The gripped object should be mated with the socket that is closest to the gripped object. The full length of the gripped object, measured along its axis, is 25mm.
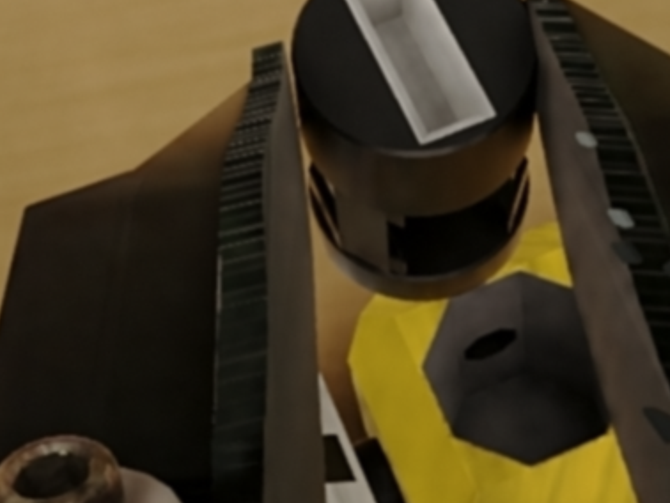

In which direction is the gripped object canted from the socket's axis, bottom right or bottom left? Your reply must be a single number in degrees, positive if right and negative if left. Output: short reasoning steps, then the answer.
Bottom at x=419, y=213
20 mm back along its center line: x=415, y=85
If it were straight, that would be at x=400, y=84
The difference has a component of 15.0 px right
At about 14.18 px/mm, that's 15.0 / 14.18 = 1.1 mm
Its back end leans asin(1.1 / 20) = 3° that way, so its bottom points left
Final answer: -3
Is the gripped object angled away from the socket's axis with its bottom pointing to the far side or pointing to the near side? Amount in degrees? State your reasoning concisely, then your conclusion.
If it were straight, the gripped object would be seen about 27° from end-on
It's seen about 27° from end-on
Its back end leans 27 - 27 = 0°
Final answer: 0°
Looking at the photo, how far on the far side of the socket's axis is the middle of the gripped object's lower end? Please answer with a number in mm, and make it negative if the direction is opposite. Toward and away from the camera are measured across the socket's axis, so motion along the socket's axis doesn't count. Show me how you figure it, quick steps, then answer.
Bottom at x=419, y=213, socket at x=525, y=363
Gap along the axis ≈ 30.4 mm
Pushed straight in, it lands at x=441, y=362
Its miss has a component of 7.0 px to the far side
Scale that way ≈ 10.26 px/mm
Offset = 7.0 / 10.26 = 0.7 mm
Final answer: +0.7
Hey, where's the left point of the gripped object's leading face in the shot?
x=315, y=219
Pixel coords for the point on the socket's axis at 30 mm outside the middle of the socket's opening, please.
x=517, y=215
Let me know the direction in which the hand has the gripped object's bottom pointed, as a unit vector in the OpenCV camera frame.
[0.10, 0.57, 0.81]
